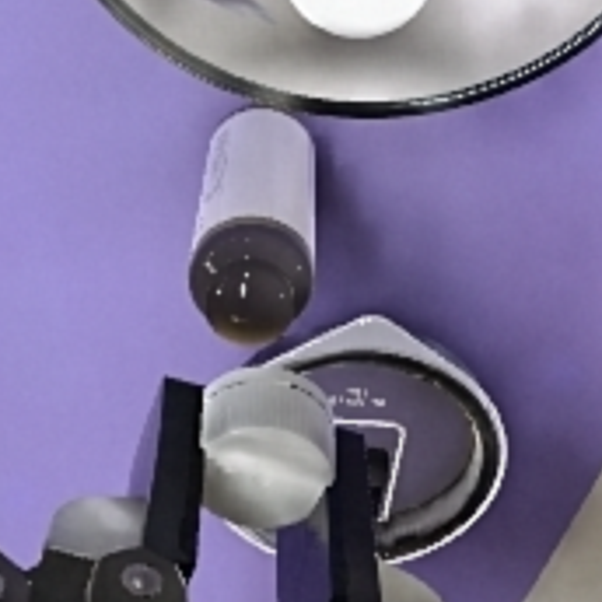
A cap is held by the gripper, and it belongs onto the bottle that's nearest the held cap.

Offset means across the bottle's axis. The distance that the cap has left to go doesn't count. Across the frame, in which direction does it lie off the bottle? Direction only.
right

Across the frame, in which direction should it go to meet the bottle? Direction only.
left

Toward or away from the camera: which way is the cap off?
Toward the camera
